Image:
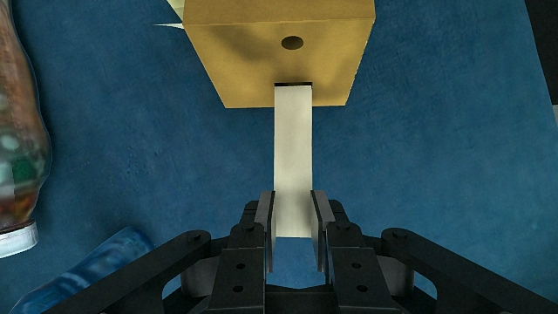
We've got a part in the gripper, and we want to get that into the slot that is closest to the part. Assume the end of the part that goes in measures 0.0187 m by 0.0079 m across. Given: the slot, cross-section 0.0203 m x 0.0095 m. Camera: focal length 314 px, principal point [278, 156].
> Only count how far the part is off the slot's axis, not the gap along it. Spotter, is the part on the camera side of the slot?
Yes

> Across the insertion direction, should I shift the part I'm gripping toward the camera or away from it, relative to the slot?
I should shift it away from the camera.

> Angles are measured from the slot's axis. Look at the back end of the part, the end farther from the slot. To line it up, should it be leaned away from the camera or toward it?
Toward it

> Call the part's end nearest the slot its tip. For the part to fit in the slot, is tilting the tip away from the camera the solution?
Yes

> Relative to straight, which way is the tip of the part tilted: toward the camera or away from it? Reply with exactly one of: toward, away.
toward
